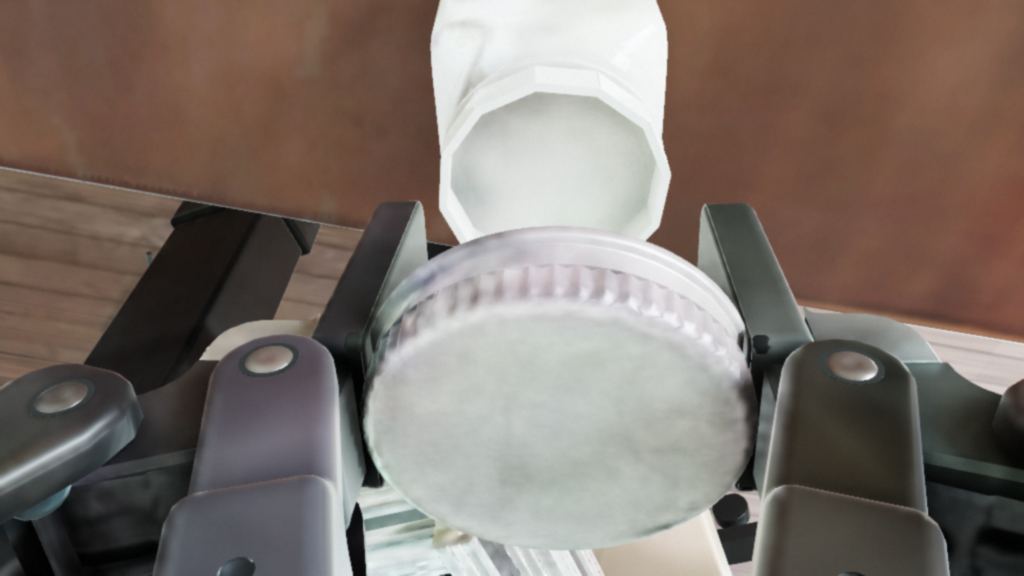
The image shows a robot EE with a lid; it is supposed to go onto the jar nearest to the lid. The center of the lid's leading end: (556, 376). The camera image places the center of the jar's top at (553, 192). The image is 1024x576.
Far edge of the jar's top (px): (556, 284)
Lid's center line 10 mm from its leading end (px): (556, 444)
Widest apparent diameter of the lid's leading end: 384 px
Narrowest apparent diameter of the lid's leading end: 266 px
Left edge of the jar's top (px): (438, 197)
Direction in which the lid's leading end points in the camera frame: [0.04, -0.66, 0.75]
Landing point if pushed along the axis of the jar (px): (549, 172)
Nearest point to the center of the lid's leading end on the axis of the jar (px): (561, 399)
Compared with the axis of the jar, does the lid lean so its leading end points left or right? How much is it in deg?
1° right
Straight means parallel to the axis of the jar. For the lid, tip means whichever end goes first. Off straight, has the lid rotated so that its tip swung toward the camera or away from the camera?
Toward the camera
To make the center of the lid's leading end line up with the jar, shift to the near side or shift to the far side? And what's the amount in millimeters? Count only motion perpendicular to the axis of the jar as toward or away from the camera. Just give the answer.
3.7 mm to the far side
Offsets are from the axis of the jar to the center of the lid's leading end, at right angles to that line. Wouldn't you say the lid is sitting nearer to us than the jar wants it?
Yes
